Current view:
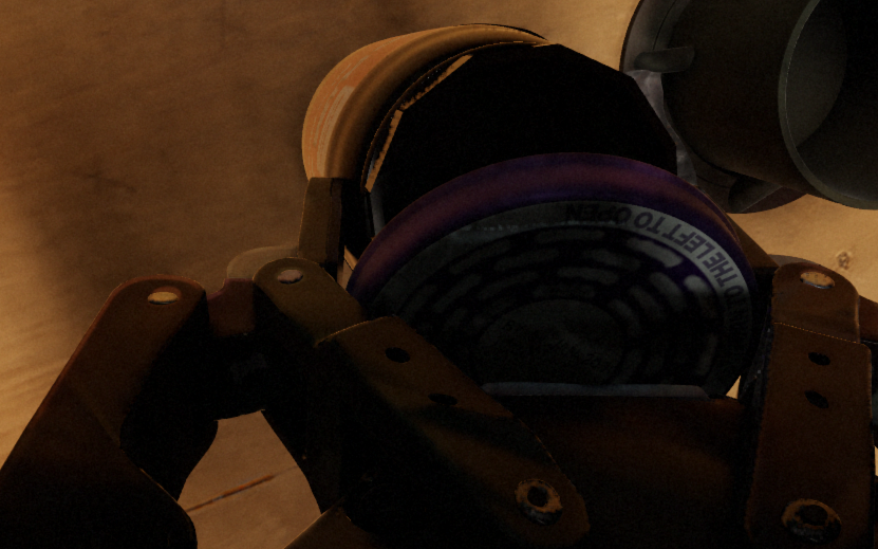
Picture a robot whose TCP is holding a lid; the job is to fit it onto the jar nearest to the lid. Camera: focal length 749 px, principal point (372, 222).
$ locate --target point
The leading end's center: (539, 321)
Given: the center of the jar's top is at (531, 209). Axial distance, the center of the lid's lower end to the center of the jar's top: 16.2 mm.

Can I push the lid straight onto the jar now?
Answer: Not yet. Swing the lid's tail end 7° right and 24° up in the image, pivoting on its leading end. Shift the lid 3.8 mm right and 16.0 mm up in the image. Then push it straight on.
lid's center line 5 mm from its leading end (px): (545, 342)
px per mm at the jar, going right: 5.2
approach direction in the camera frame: [-0.15, -0.21, 0.97]
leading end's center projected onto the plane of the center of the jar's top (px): (508, 292)
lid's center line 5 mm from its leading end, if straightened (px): (550, 331)
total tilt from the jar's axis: 25°
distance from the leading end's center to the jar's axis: 16.4 mm
